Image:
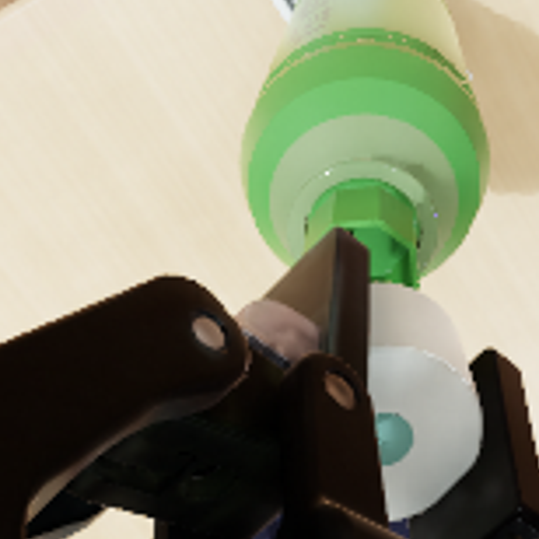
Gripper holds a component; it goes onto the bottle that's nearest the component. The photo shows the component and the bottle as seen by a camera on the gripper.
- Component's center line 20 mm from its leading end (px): [383, 437]
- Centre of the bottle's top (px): [361, 272]
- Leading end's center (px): [373, 361]
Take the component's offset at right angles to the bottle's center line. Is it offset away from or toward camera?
Toward
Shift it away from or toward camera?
Away
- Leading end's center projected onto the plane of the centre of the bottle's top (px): [374, 261]
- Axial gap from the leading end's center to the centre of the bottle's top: 35.3 mm
